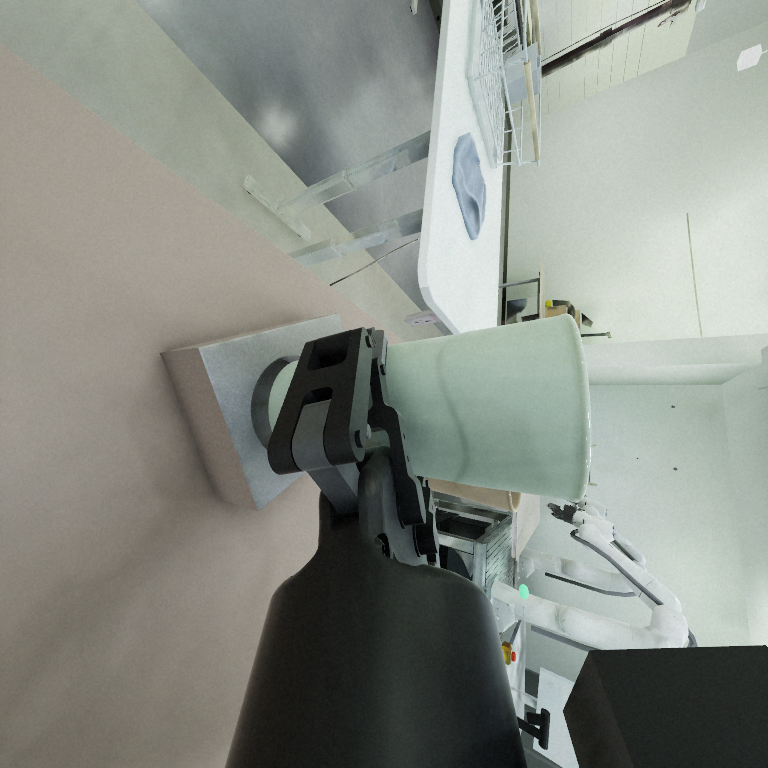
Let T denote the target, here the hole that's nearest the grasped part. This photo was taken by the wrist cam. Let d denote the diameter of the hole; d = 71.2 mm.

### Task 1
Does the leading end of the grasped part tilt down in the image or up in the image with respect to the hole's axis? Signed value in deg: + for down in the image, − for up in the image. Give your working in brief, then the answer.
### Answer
Leading end at [301, 407]
50 mm back along its center line: [366, 407]
If it were straight, that would be at [360, 410]
The difference has a component of 3.3 px up in the image
At about 1.63 px/mm, that's 3.3 / 1.63 = 2.0 mm
Its tail end leans asin(2.0 / 50) = 2° that way, so its leading end points down in the image
Final answer: 2
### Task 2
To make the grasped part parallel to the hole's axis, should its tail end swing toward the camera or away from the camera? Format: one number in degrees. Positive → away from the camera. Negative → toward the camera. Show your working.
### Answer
Leading end at [301, 407]
50 mm back along its center line: [366, 407]
If it were straight, that would be at [360, 410]
The difference has a component of 7.0 px away from the camera
At about 0.95 px/mm, that's 7.0 / 0.95 = 7.4 mm
Its tail end leans asin(7.4 / 50) = 9° that way, so its leading end points toward the camera
Final answer: -9
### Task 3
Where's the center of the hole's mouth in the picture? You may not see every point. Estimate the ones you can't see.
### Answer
[296, 406]
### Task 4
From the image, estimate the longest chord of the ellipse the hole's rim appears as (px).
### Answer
103 px
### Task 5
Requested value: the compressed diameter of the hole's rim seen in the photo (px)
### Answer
80 px
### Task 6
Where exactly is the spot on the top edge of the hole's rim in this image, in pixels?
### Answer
[299, 355]
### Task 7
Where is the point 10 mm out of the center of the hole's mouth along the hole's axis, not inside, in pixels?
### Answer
[306, 406]
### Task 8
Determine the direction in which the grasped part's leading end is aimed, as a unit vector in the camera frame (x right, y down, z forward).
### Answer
[-0.92, 0.04, 0.39]
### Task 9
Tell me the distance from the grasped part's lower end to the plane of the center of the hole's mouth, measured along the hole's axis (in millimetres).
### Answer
5.1 mm
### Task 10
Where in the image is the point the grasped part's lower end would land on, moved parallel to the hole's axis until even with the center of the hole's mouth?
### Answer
[296, 407]
